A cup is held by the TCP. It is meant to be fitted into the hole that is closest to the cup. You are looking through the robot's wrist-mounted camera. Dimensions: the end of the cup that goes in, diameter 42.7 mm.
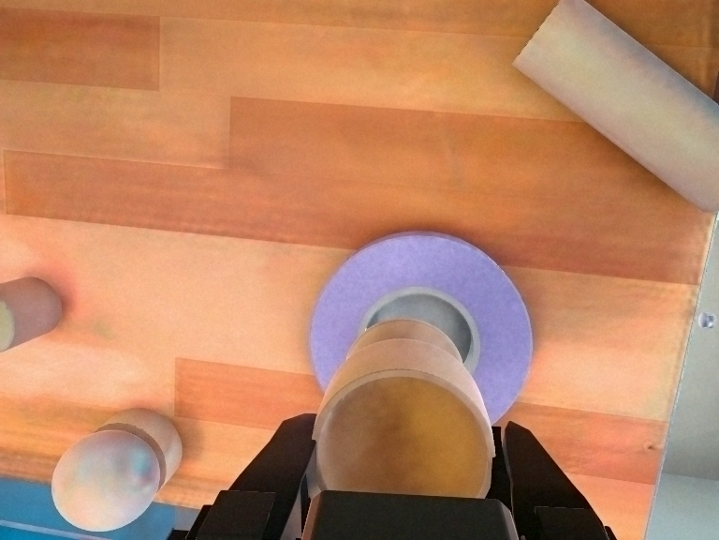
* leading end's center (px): (403, 375)
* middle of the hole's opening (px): (417, 346)
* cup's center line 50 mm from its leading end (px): (401, 446)
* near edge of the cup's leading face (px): (406, 317)
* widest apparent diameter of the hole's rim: 111 px
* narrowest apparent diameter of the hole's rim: 104 px
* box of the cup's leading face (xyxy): [344, 317, 464, 431]
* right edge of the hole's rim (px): (473, 350)
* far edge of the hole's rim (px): (414, 397)
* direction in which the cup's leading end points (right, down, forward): [0.10, -0.16, 0.98]
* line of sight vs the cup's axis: 21°
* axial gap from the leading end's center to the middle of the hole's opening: 25.8 mm
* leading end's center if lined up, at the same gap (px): (416, 370)
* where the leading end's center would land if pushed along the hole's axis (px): (405, 350)

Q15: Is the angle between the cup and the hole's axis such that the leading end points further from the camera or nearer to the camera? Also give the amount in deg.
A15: further, 1°

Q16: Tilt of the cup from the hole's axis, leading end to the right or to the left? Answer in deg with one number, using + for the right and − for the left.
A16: -1

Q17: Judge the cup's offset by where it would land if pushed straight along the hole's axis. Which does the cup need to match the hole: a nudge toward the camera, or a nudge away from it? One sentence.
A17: It needs a nudge toward the camera.

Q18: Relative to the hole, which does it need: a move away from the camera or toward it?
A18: toward

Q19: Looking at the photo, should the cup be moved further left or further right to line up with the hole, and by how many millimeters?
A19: Further right, 4.6 mm
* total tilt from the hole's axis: 2°
